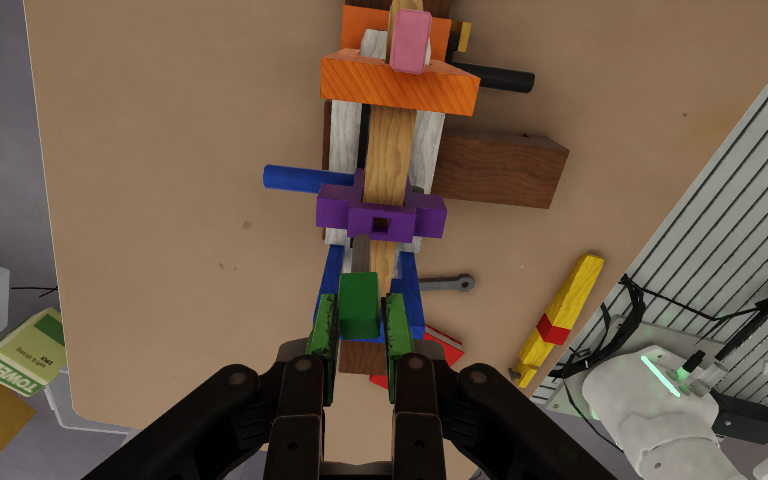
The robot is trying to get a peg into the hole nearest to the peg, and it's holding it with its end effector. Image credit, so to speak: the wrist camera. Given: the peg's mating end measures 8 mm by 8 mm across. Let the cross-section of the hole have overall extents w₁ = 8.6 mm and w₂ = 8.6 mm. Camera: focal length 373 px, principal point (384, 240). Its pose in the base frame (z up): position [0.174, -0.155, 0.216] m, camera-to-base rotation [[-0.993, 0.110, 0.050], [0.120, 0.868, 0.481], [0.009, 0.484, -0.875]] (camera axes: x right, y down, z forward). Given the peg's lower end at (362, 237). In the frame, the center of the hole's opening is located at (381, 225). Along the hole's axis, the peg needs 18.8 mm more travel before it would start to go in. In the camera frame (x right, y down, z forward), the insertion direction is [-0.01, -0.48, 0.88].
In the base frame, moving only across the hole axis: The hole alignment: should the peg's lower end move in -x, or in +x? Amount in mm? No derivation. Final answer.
-x, 9 mm
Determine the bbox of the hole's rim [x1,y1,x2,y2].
[371, 217, 390, 234]
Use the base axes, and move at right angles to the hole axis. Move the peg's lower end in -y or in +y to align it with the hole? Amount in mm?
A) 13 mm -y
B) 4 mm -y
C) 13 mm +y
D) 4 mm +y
D
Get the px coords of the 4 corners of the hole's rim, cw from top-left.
(373, 217), (390, 219), (388, 234), (371, 232)
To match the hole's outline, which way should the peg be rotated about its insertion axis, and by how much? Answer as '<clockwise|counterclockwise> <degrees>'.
clockwise 10.4
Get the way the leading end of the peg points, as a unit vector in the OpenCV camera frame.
[-0.01, -0.70, 0.72]
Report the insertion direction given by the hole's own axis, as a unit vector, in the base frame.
[0.00, 0.00, -1.00]
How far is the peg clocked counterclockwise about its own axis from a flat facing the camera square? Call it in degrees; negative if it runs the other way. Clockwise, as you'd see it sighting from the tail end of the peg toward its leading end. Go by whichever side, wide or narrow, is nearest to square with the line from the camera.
7.8
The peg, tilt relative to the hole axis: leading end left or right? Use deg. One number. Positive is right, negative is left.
-0.8
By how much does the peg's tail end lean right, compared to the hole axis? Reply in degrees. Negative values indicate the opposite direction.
0.8
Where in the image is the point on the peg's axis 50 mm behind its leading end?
(358, 325)
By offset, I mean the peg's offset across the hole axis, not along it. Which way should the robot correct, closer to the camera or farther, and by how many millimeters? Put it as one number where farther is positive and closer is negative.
+3 mm
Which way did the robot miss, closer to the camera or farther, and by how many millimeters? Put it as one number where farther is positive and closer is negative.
-3 mm
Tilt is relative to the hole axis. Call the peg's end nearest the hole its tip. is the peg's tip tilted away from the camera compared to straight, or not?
no
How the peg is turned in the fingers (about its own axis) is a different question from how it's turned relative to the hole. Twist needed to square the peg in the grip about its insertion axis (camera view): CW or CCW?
CW
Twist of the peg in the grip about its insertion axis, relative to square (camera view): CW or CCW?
CCW
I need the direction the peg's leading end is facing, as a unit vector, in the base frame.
[-0.03, -0.26, -0.97]
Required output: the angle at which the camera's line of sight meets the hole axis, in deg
26.8 degrees
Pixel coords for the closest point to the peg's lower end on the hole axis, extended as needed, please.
(381, 243)
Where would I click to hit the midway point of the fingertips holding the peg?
(360, 312)
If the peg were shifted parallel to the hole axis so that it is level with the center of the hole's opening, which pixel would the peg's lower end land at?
(364, 220)
